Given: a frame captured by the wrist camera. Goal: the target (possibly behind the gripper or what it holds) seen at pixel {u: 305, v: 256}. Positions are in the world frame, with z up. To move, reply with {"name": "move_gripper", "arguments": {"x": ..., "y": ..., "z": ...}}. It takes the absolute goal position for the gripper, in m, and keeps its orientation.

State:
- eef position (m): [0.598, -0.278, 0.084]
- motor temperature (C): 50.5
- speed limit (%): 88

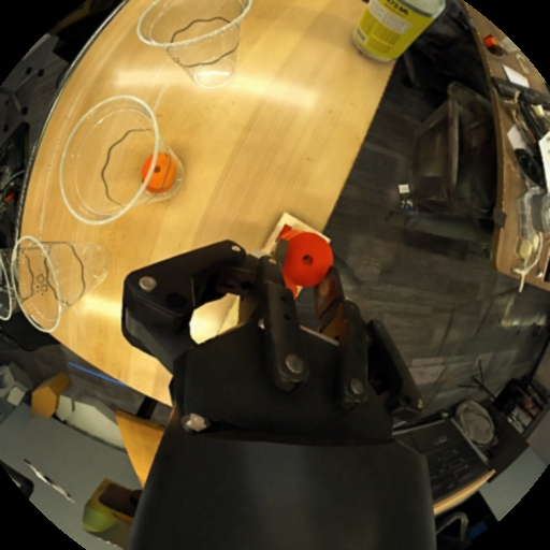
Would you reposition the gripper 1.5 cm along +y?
{"name": "move_gripper", "arguments": {"x": 0.598, "y": -0.263, "z": 0.084}}
